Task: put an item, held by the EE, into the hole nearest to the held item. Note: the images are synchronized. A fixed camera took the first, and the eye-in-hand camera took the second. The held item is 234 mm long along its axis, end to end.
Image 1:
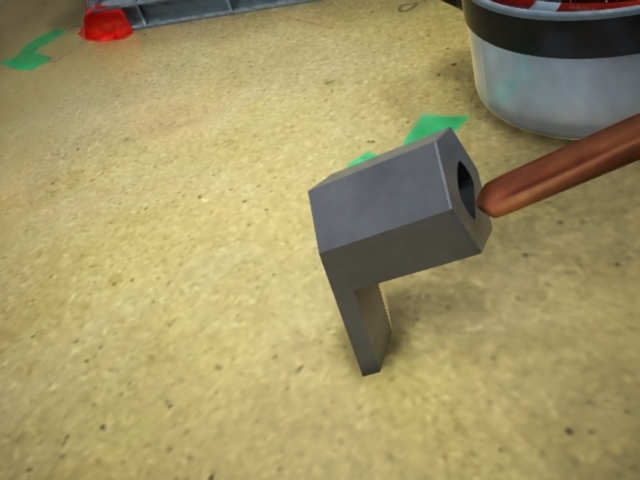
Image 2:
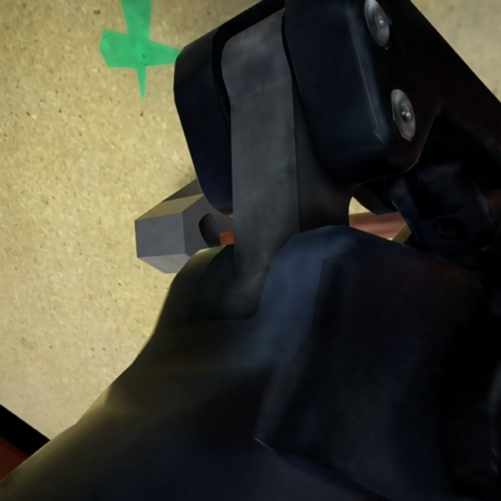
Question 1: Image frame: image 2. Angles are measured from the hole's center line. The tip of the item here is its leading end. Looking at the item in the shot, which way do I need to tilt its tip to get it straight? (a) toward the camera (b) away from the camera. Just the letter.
a
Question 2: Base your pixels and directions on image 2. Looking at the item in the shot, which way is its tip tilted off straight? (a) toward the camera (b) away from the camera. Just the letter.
b
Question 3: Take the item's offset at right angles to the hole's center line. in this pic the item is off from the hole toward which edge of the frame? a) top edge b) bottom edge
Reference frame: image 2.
b
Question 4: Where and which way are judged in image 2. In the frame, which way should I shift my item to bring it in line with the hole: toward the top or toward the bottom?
top
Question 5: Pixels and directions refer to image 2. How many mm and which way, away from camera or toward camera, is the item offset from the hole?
4.3 mm away from the camera.
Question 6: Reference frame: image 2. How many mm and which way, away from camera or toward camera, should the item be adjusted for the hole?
4.3 mm toward the camera.
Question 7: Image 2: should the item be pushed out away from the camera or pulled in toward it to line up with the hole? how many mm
pulled in toward the camera, 4.3 mm
